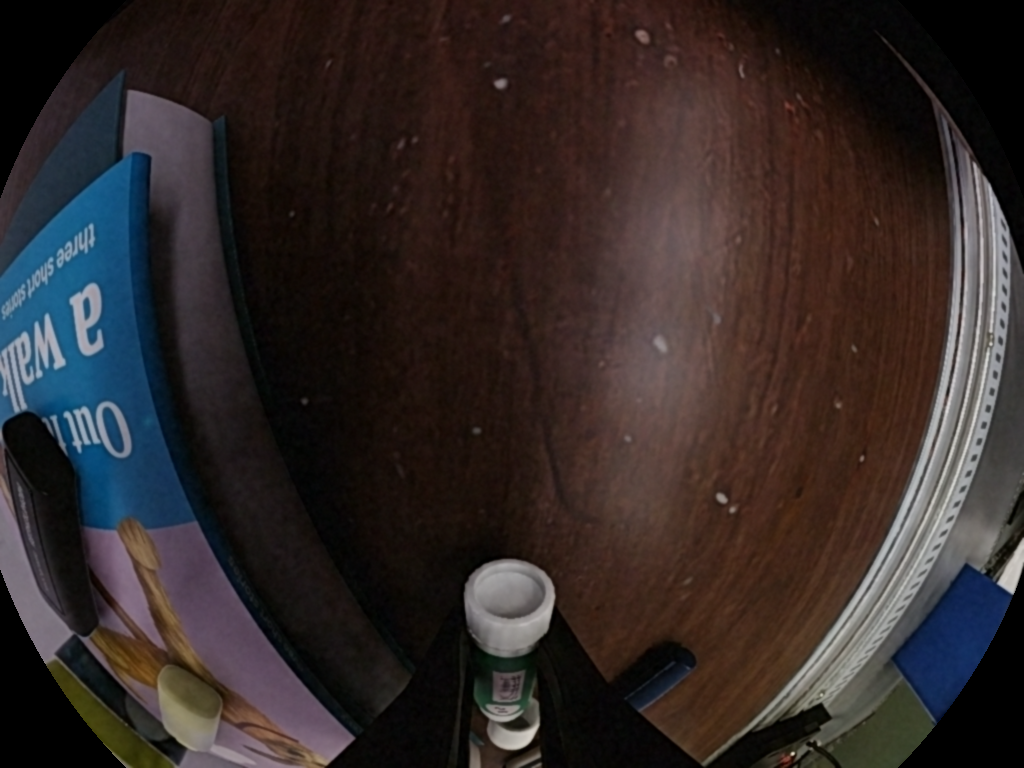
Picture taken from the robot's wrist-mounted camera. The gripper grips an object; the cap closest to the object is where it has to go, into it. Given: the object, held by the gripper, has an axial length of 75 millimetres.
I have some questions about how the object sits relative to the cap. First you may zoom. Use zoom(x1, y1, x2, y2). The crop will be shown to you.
zoom(400, 538, 630, 768)
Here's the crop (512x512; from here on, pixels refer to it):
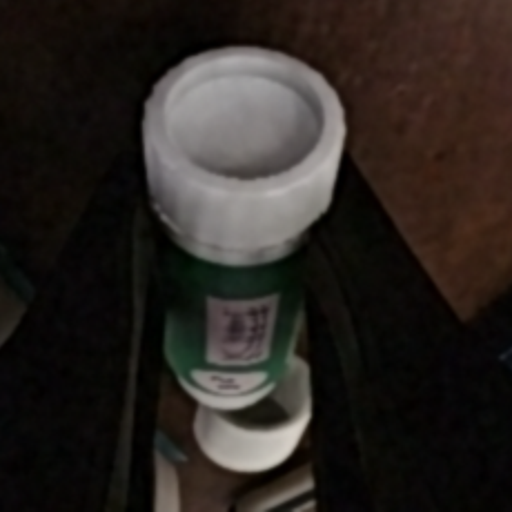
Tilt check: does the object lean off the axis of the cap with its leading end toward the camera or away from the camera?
away
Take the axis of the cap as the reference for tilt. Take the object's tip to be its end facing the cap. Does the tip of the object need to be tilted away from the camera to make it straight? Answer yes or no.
no
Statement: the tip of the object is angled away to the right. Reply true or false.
true
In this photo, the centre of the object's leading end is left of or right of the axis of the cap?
left
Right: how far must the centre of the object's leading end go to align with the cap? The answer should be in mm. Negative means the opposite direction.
6.1
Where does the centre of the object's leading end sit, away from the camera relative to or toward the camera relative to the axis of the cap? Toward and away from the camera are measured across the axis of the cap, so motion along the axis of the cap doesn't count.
toward
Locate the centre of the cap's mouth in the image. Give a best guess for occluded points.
(261,386)
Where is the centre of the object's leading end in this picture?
(227,370)
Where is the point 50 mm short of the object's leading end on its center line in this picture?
(236,237)
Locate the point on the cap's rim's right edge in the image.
(309,396)
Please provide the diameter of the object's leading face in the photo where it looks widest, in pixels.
94 px
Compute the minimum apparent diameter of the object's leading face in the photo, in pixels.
78 px
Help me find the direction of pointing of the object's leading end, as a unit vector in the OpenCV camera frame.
[-0.04, 0.93, 0.37]
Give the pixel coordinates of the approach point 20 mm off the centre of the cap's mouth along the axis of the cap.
(278,334)
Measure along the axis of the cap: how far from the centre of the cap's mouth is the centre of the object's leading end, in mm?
10.9 mm
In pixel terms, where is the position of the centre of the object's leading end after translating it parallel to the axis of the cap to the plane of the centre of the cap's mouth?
(220,396)
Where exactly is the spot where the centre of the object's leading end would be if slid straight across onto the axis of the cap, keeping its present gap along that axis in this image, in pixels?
(270,359)
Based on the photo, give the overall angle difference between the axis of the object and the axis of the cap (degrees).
10 deg
